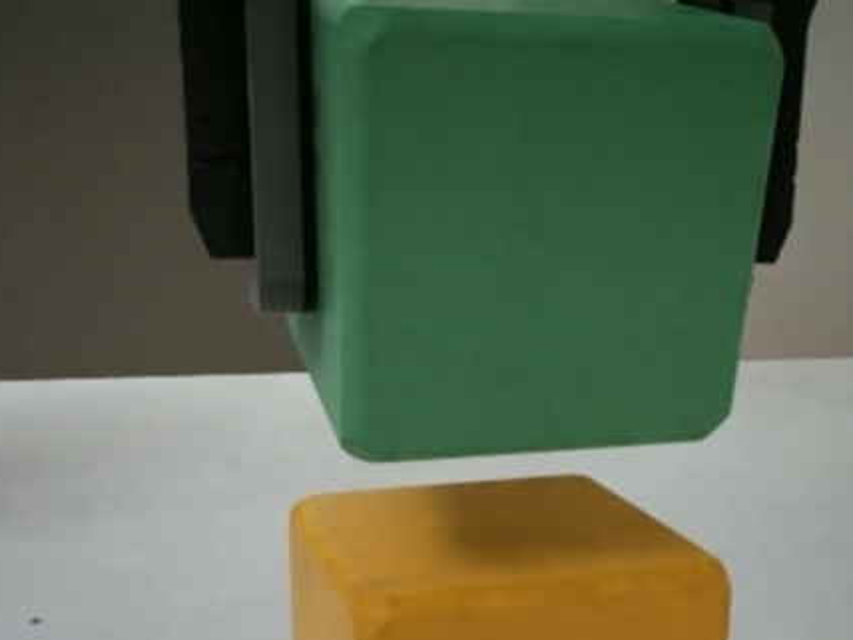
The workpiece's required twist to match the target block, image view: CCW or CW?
CCW
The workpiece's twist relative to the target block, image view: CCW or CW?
CW
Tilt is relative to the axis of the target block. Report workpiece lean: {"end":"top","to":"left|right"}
{"end":"top","to":"right"}
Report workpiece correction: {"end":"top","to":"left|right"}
{"end":"top","to":"left"}
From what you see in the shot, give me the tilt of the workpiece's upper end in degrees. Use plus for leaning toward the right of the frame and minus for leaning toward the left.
3°
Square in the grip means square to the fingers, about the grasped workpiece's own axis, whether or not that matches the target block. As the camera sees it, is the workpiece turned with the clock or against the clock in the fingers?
against
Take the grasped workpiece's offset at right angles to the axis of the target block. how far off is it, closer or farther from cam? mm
farther, 3.5 mm
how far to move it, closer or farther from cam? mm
closer, 3.5 mm
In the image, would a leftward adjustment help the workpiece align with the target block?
No
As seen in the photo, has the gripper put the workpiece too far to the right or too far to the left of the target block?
It has put it too far to the left.
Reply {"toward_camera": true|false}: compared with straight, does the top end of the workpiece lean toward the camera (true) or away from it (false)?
{"toward_camera": true}
